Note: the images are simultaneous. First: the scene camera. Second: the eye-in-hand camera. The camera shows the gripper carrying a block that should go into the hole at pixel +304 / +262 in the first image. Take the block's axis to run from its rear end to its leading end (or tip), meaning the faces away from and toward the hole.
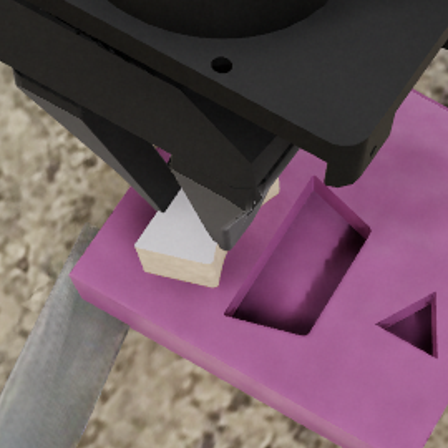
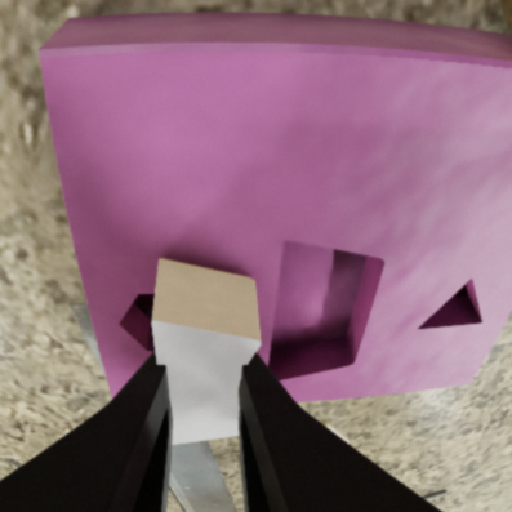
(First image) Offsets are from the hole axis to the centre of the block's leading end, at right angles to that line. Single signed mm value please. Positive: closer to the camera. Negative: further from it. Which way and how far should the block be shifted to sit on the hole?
14.3
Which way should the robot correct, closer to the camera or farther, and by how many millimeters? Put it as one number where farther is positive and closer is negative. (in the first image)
-14.3 mm
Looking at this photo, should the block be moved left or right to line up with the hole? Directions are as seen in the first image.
It should be moved right.
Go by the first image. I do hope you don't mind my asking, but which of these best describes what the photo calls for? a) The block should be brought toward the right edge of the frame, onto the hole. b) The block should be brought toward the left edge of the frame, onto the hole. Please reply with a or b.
a
